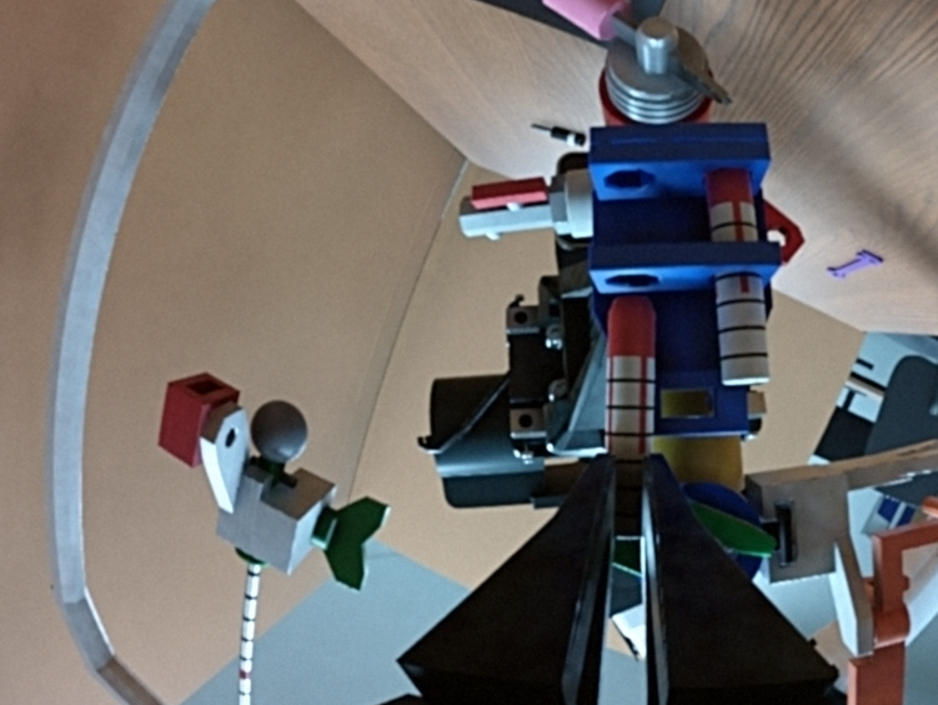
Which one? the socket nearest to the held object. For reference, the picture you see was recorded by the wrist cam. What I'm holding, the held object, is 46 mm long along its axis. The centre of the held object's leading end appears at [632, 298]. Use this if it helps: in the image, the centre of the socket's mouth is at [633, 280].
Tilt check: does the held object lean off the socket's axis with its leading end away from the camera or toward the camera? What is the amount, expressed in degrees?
Away, 1°

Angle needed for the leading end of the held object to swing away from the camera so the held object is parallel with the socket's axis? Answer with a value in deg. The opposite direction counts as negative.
-1

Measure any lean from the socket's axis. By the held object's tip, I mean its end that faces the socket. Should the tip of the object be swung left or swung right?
It should be swung left.

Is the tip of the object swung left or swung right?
It's swung right.

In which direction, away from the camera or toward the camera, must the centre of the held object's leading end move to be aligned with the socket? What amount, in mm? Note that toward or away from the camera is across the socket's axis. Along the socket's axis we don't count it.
Toward, 3.0 mm
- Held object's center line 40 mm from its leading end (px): [628, 503]
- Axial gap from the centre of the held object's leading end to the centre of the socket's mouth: 2.9 mm
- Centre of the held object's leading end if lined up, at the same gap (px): [633, 295]
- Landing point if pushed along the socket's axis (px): [631, 284]
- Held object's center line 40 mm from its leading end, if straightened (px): [640, 503]
